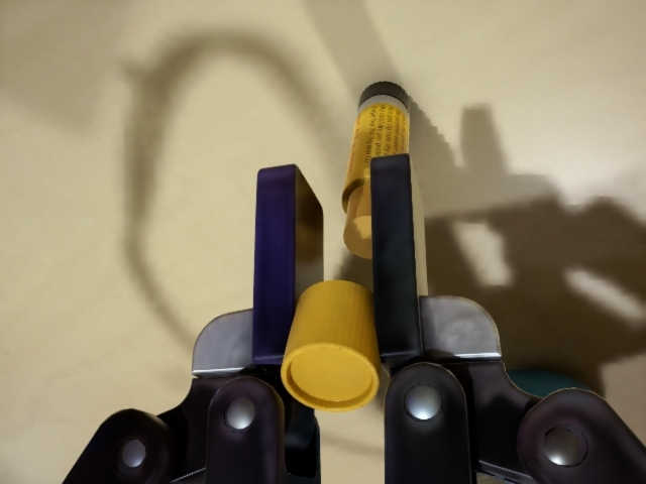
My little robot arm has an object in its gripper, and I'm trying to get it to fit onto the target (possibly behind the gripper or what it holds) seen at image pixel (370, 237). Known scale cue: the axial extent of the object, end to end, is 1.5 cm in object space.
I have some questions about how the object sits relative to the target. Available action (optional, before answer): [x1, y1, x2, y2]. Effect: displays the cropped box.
[160, 120, 500, 460]
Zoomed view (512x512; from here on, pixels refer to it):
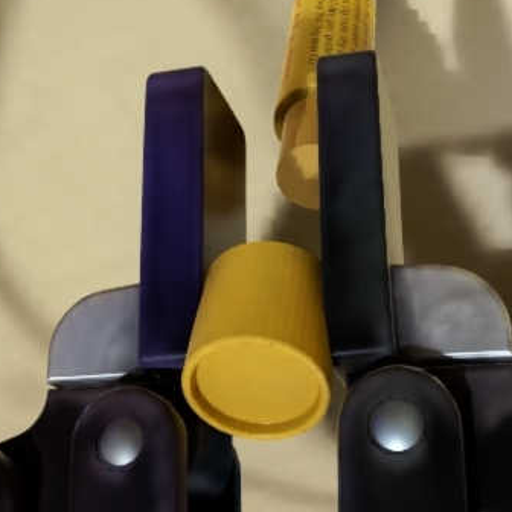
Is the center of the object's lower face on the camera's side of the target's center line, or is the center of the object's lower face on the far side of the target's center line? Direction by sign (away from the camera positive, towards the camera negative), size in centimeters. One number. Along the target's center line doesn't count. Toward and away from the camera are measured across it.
-0.6
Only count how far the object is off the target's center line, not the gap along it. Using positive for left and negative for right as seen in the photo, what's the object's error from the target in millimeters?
+4 mm
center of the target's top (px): (316, 177)
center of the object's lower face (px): (271, 291)
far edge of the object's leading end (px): (266, 338)
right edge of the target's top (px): (357, 182)
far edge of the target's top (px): (312, 209)
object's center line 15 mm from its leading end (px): (255, 390)
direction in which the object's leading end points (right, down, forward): [0.13, -0.59, 0.80]
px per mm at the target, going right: 7.1
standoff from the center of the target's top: 3.1 cm
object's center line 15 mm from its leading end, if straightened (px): (256, 392)
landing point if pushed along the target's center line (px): (293, 137)
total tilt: 1°
